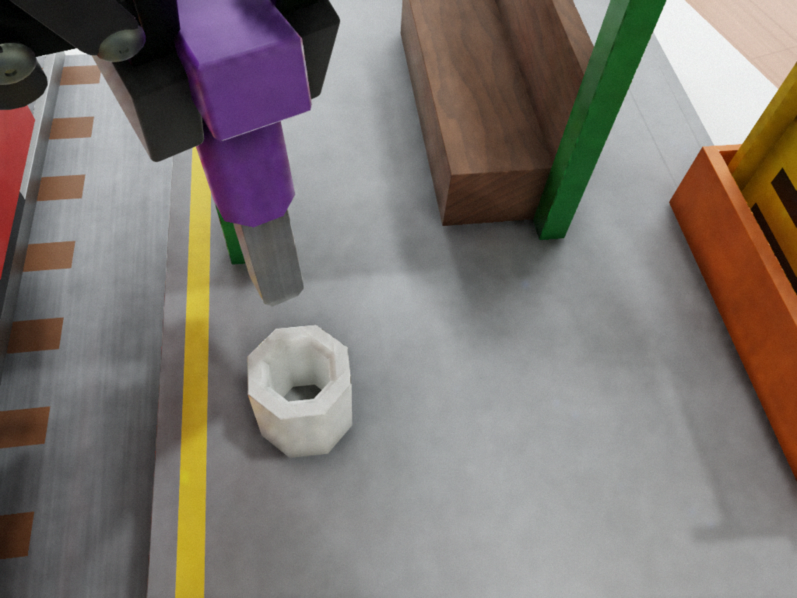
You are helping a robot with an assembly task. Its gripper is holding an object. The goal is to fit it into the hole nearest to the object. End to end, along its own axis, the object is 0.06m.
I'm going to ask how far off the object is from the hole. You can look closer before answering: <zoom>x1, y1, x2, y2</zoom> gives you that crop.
<zoom>130, 180, 420, 470</zoom>
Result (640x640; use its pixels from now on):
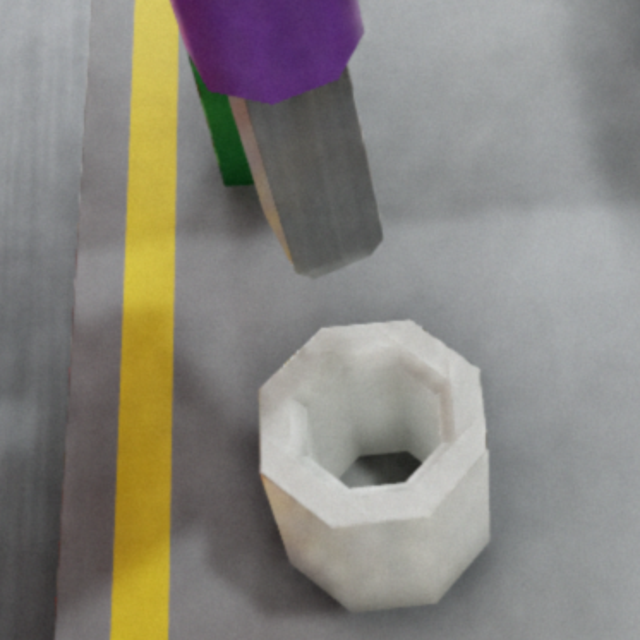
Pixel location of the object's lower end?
x=329, y=246
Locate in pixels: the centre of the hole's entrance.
x=372, y=418
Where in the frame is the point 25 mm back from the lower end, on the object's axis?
x=273, y=33
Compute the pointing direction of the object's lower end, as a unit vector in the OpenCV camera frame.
[0.02, 0.61, 0.79]
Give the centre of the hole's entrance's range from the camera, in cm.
14.6 cm
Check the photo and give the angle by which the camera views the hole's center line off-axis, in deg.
27 deg
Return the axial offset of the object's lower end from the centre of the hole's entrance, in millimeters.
24.4 mm
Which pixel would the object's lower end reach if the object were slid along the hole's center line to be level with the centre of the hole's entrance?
x=354, y=378
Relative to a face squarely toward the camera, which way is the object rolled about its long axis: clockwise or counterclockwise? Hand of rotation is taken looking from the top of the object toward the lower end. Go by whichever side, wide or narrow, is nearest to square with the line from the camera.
Counterclockwise
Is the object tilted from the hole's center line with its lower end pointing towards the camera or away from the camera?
Towards
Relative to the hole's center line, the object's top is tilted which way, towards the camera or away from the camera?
Away
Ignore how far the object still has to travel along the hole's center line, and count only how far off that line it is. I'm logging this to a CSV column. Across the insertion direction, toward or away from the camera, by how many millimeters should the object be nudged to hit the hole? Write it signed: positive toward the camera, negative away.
4.8
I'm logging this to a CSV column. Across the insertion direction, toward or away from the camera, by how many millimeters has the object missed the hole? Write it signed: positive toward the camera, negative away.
-4.8
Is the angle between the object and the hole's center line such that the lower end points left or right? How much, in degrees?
Right, 3 deg
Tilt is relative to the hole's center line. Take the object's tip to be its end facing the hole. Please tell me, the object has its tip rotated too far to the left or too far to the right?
Too far to the right.
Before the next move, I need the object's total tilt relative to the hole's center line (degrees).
7 deg
